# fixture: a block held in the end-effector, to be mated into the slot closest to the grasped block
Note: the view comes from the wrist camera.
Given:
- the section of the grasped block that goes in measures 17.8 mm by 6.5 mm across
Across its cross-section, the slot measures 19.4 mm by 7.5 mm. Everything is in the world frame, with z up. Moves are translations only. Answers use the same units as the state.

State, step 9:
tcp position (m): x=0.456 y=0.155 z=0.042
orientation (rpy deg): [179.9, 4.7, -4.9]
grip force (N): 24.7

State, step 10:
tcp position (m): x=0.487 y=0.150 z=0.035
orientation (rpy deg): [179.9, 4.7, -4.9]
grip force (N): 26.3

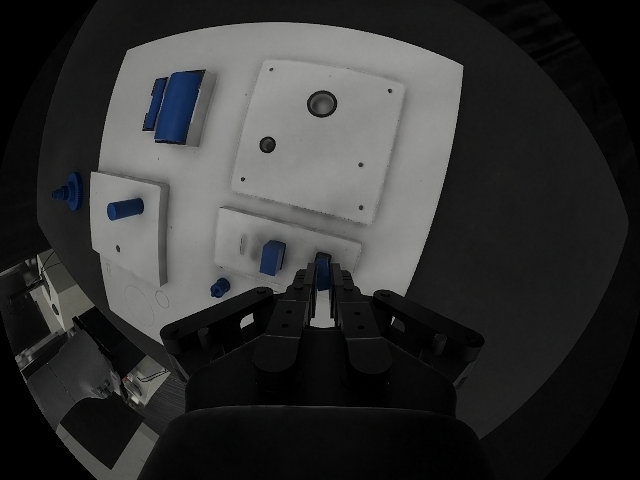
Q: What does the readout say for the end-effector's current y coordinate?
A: 0.150

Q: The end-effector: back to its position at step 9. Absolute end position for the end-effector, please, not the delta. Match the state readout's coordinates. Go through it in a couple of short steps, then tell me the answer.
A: Now at x=0.487 y=0.150 z=0.035
Move by x=-0.031 y=0.005 z=0.007
x: 0.487 - 0.031 = 0.456
y: 0.150 + 0.005 = 0.155
z: 0.035 + 0.007 = 0.042
So: x=0.456 y=0.155 z=0.042
